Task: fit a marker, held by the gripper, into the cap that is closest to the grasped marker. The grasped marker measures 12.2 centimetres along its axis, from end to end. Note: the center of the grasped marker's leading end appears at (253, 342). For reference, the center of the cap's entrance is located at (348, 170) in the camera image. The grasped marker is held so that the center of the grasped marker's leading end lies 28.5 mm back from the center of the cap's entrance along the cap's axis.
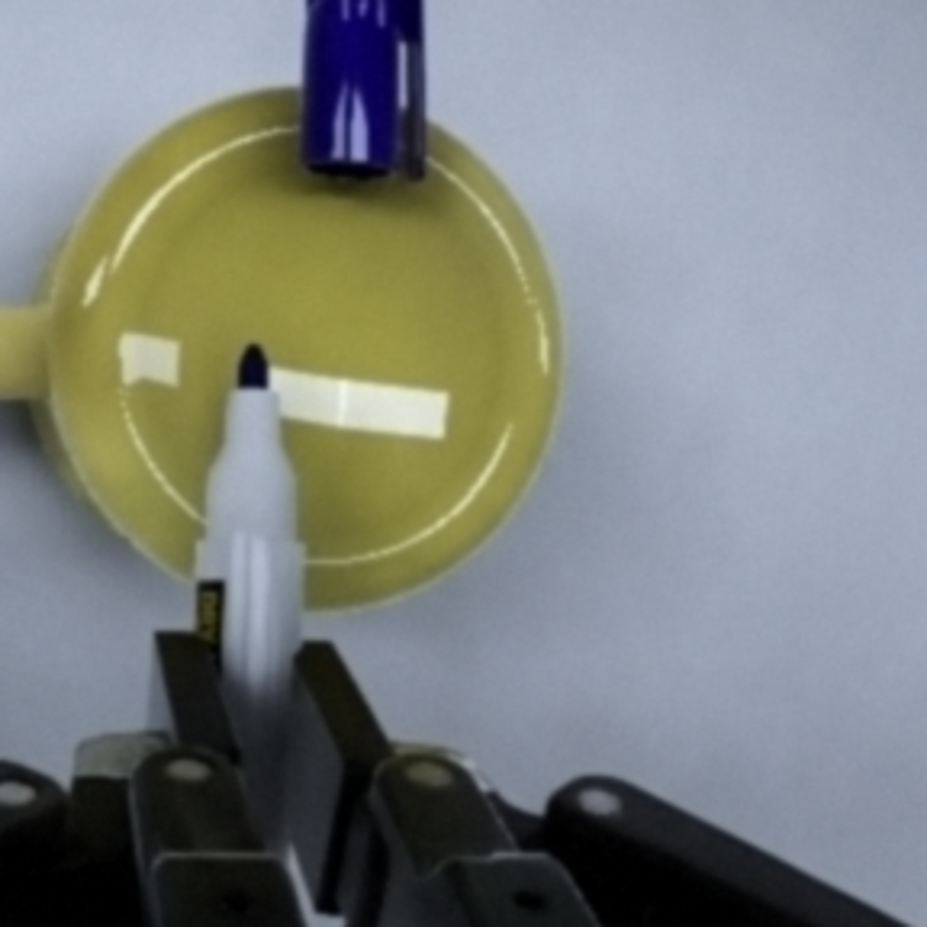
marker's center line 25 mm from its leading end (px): (251, 517)
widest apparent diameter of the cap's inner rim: 85 px
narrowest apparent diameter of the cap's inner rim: 16 px
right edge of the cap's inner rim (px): (390, 173)
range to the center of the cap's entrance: 19.4 cm
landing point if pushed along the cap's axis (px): (263, 145)
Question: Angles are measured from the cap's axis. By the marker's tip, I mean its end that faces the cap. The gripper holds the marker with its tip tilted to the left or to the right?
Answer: The tip is tilted to the left.
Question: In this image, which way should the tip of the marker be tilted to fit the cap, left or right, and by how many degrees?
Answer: Right, 4 degrees
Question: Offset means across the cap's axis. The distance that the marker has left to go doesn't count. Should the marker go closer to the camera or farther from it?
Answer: Farther
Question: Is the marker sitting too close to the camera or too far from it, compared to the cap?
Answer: Too close
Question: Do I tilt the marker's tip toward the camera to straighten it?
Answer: Yes.
